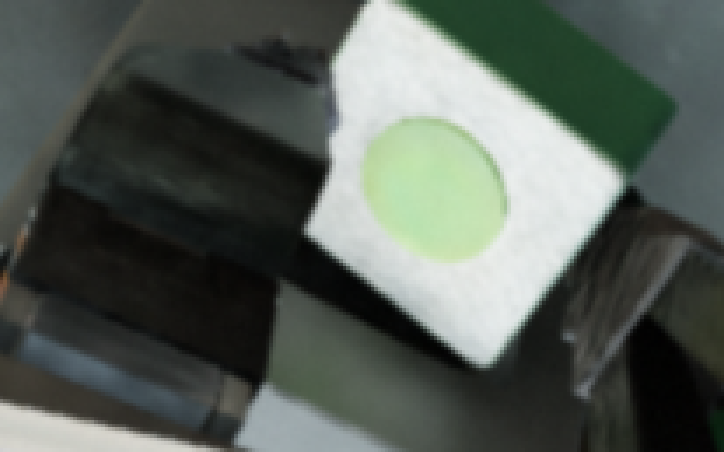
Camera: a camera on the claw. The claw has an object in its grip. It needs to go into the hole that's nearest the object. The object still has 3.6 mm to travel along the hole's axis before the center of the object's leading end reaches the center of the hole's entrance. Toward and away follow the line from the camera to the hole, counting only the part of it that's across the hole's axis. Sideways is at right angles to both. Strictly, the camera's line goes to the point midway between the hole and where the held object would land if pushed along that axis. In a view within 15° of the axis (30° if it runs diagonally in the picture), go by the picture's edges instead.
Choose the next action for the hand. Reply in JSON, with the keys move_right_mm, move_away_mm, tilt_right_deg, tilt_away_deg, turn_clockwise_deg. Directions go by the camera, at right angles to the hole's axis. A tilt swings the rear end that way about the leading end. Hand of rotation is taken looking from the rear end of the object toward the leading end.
{"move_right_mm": -0.2, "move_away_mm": 0.1, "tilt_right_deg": 0, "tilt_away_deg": -1, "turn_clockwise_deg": -16}
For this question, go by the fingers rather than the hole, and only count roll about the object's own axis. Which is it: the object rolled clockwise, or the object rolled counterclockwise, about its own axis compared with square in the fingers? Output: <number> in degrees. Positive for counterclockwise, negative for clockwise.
-22.9
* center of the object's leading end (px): (403, 247)
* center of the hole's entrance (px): (391, 263)
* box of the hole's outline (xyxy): [230, 140, 535, 397]
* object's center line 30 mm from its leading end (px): (508, 87)
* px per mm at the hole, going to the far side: 4.8
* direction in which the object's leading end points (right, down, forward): [-0.43, 0.72, 0.55]
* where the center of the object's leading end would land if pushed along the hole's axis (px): (392, 264)
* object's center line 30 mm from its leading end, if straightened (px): (506, 89)
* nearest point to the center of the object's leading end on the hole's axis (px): (402, 246)
